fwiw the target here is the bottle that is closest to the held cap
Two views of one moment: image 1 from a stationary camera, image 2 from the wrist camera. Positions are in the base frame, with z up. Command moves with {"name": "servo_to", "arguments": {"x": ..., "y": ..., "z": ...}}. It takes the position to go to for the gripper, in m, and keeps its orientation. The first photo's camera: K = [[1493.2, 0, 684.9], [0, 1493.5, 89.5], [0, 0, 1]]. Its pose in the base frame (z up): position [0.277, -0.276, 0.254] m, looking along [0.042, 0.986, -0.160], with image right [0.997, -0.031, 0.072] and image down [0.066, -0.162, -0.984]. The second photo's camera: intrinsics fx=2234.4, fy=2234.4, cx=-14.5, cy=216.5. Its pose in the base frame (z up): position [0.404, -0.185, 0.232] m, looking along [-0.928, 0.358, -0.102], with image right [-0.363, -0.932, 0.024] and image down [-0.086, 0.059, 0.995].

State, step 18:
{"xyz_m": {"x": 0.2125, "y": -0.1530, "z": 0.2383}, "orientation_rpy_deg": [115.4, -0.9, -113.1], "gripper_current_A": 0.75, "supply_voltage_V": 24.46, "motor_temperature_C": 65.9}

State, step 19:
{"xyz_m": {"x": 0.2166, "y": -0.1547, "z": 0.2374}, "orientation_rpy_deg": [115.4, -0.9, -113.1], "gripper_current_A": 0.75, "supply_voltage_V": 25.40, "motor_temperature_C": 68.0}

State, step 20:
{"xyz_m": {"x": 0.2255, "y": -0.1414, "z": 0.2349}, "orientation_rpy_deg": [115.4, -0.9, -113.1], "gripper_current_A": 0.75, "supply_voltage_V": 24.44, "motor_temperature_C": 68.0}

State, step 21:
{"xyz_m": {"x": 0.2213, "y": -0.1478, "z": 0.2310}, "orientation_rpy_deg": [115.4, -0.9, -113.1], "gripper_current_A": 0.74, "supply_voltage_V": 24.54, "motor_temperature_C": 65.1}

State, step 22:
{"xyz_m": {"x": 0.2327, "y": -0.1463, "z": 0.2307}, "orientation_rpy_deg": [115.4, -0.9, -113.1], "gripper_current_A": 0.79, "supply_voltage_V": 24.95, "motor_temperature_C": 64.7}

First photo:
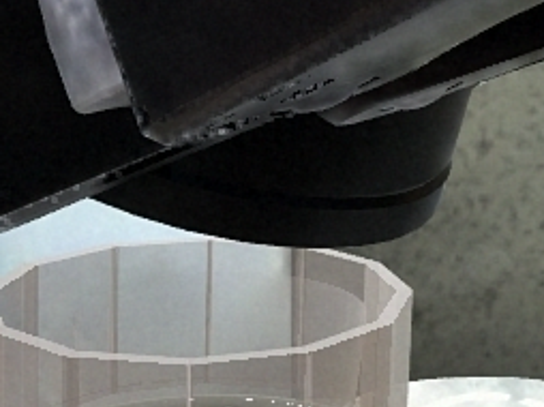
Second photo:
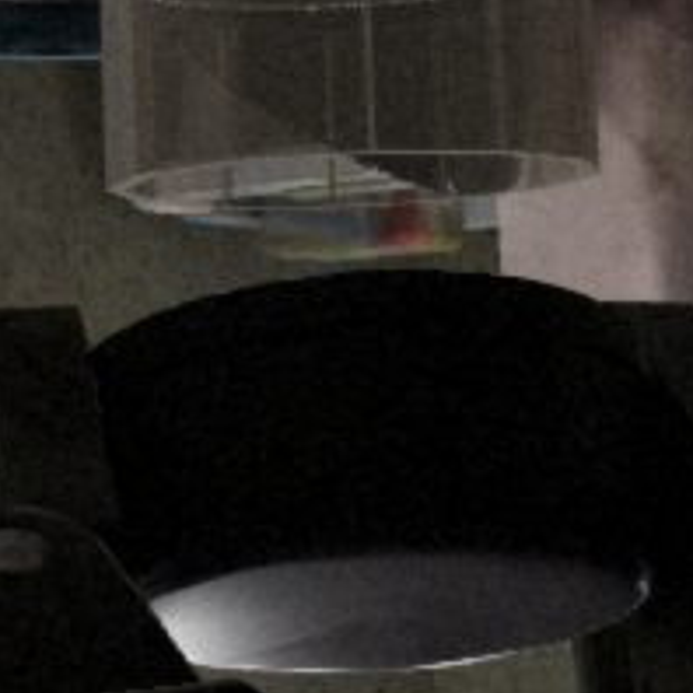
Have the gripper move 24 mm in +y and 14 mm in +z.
{"name": "servo_to", "arguments": {"x": 0.2327, "y": -0.1223, "z": 0.2447}}

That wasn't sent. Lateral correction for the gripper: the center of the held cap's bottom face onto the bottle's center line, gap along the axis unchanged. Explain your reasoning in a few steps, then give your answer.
Now at {"x": 0.2327, "y": -0.1463, "z": 0.2307}
Move by {"x": 0.0000, "y": -0.0006, "z": 0.0000}
x: 0.2327 + 0.0000 = 0.2327
y: -0.1463 - 0.0006 = -0.1469
z: 0.2307 + 0.0000 = 0.2307
Final answer: {"name": "servo_to", "arguments": {"x": 0.2327, "y": -0.1469, "z": 0.2307}}

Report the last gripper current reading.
0.79 A

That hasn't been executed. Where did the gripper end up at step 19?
{"x": 0.2166, "y": -0.1547, "z": 0.2374}
